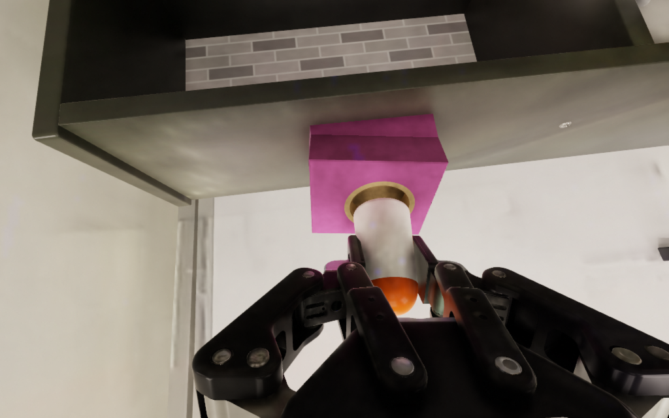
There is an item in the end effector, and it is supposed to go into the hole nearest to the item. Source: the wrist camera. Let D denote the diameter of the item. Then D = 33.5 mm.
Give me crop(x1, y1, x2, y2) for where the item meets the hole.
crop(310, 150, 480, 320)
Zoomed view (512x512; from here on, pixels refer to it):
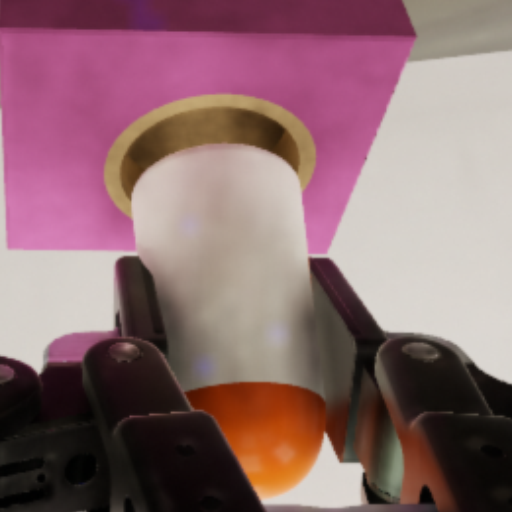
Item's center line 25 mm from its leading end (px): [226, 298]
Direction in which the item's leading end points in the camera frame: [-0.01, -0.83, 0.55]
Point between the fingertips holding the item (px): [217, 301]
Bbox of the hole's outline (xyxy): [120, 106, 299, 226]
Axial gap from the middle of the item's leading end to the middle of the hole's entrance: 4 mm
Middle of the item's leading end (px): [213, 185]
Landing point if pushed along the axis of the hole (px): [211, 171]
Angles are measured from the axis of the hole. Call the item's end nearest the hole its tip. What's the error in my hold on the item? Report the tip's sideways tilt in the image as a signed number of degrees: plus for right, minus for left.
1.5°
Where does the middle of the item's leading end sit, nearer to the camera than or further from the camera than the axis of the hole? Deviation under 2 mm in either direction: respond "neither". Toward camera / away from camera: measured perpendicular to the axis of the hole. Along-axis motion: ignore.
neither
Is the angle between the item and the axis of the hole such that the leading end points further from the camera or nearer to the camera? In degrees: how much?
Nearer, 7.7°
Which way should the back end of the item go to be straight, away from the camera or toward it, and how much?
Toward the camera, 7.7 degrees.
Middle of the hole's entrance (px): [209, 171]
